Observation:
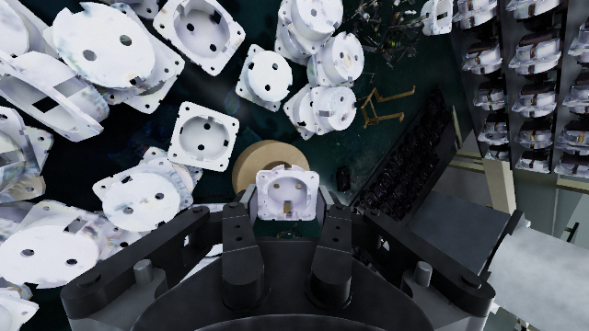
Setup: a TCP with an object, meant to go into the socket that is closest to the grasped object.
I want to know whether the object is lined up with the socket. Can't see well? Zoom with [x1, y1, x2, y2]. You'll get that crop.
[230, 140, 330, 240]
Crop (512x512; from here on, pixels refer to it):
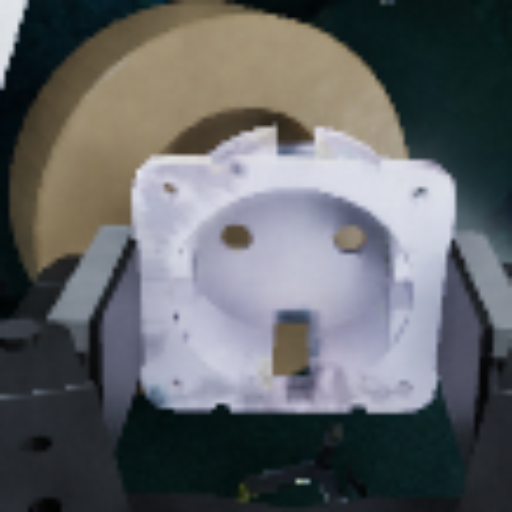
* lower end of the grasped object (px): [293, 234]
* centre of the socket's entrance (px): [240, 215]
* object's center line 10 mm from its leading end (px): [292, 265]
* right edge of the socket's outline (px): [337, 198]
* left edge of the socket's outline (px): [132, 233]
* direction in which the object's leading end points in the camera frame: [-0.03, -0.41, 0.91]
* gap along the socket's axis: 24 mm
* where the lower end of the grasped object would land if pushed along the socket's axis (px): [238, 195]
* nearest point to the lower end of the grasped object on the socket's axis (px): [294, 256]
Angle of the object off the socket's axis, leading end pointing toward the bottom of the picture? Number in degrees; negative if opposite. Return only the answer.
-9.7
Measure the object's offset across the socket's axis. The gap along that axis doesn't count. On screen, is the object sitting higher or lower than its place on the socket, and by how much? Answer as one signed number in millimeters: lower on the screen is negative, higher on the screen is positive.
+4 mm
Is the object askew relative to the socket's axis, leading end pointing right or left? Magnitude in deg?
right, 26.0°
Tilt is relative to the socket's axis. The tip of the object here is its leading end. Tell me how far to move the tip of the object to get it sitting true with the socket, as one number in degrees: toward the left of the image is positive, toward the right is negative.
26.0°
